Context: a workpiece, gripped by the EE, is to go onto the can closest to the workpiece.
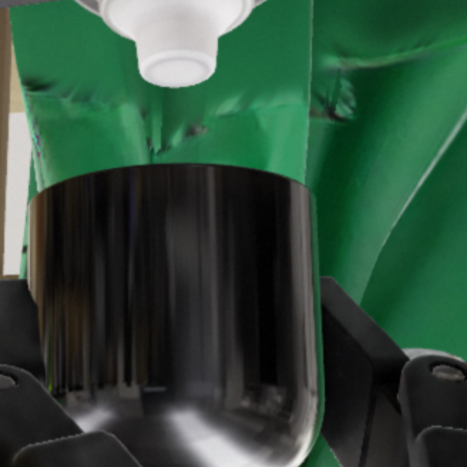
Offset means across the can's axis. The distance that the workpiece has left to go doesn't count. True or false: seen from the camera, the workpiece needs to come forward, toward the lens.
False
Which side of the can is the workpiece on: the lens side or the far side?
the lens side
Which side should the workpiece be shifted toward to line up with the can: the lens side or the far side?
the far side
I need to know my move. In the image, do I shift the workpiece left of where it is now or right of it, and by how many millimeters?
Right of it, 2.1 mm
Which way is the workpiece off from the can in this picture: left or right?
left
